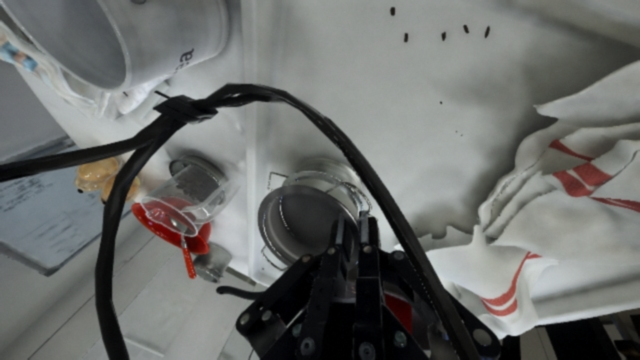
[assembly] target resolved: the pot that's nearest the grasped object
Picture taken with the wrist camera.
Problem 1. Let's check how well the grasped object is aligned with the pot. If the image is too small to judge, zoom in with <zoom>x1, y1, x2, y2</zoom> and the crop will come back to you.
<zoom>260, 120, 430, 290</zoom>
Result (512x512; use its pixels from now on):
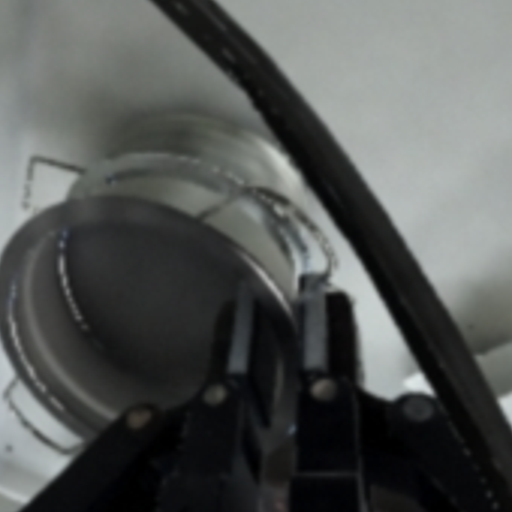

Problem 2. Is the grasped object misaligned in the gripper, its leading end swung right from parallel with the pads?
Yes

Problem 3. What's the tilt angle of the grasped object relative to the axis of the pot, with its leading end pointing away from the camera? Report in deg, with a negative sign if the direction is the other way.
+16

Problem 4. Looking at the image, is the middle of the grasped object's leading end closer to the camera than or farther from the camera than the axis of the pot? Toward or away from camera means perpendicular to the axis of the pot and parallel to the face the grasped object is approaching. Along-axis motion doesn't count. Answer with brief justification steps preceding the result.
Leading end at [172, 291], pot at [181, 255]
Gap along the axis ≈ 28.8 mm
Pushed straight in, it lands at [196, 229]
Its miss has a component of 29.5 px closer to the camera
Scale that way ≈ 1.69 px/mm
Offset = 29.5 / 1.69 = 17.5 mm
So: Closer

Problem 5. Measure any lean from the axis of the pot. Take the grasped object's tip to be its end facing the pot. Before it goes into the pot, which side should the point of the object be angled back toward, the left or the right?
It should be angled back toward the left.

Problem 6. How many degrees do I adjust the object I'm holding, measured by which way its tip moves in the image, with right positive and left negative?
-6°
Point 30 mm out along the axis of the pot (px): [155, 318]
